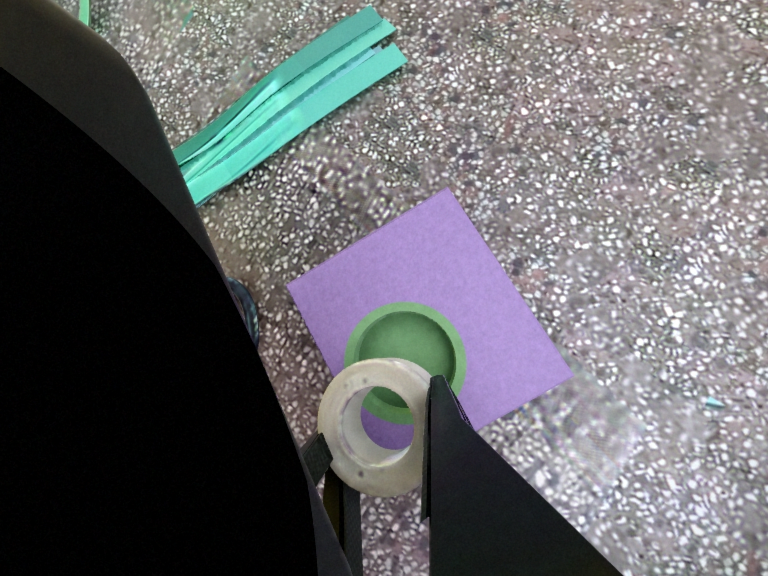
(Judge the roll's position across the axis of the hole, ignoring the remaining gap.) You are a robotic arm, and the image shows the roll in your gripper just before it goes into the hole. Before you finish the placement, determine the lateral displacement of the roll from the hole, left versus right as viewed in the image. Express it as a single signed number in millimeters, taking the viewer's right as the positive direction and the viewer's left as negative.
-3 mm

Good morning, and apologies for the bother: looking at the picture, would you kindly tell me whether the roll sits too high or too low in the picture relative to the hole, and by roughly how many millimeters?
Too low, by 18 mm

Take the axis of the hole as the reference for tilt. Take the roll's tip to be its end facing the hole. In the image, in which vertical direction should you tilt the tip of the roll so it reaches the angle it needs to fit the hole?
Up

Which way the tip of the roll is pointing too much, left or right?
It points too much to the right.
